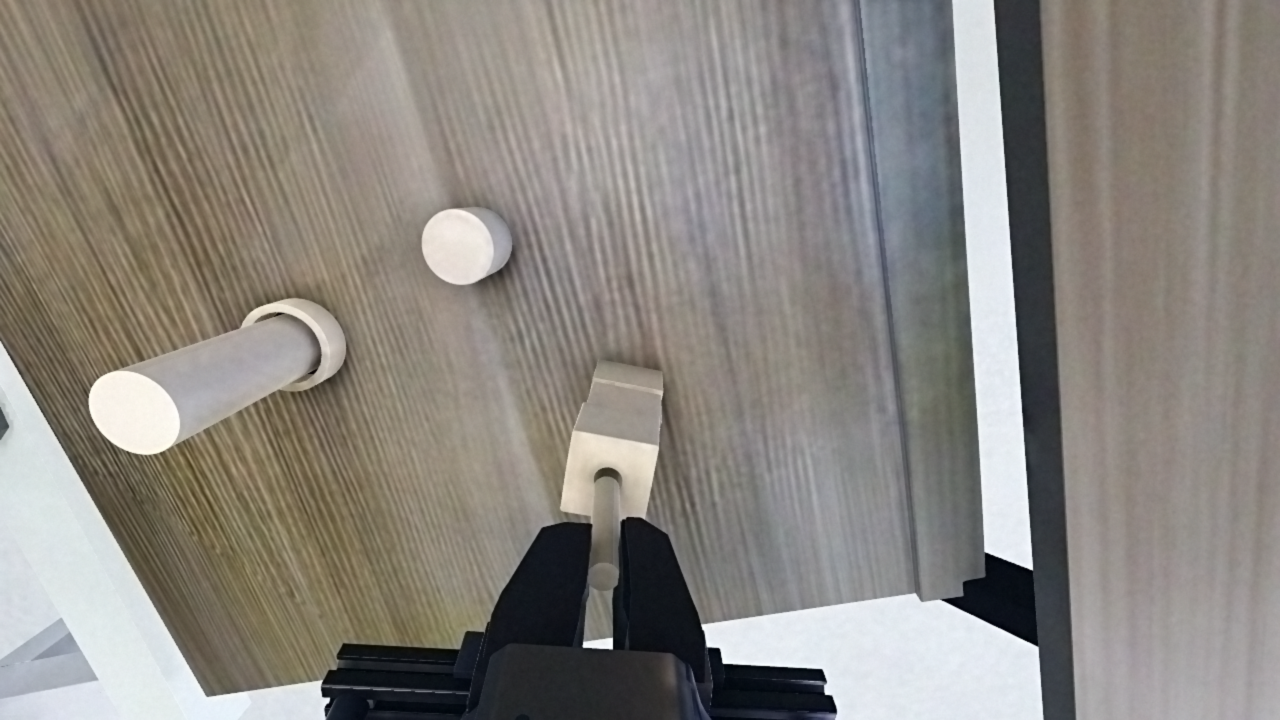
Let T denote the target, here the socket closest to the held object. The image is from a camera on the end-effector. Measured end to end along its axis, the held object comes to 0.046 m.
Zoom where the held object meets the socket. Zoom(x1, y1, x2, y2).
zoom(550, 450, 650, 550)
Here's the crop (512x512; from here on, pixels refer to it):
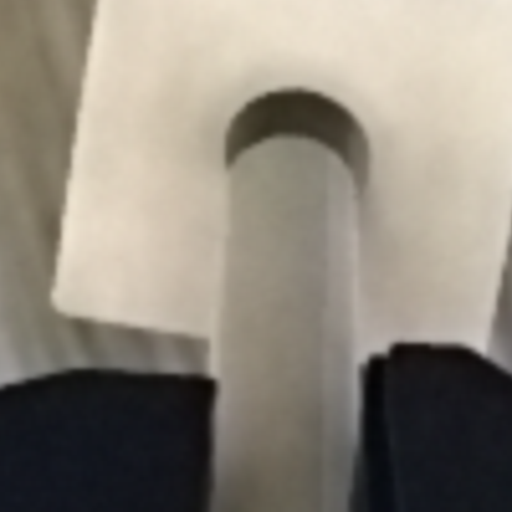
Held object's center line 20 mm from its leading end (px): (283, 360)
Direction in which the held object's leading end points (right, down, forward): [-0.04, -0.27, 0.96]
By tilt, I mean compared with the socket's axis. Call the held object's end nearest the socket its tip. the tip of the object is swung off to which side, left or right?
left
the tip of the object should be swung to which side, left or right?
right
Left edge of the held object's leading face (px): (222, 184)
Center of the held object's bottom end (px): (288, 192)
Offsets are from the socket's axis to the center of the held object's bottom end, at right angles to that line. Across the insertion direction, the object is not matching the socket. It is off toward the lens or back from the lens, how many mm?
Back from the lens, 2.0 mm.
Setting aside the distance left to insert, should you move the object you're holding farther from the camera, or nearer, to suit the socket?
Nearer
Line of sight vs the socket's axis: 29°
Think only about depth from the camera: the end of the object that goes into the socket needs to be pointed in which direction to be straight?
Toward the camera
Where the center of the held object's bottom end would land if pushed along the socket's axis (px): (290, 183)
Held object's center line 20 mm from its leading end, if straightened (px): (259, 367)
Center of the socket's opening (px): (297, 156)
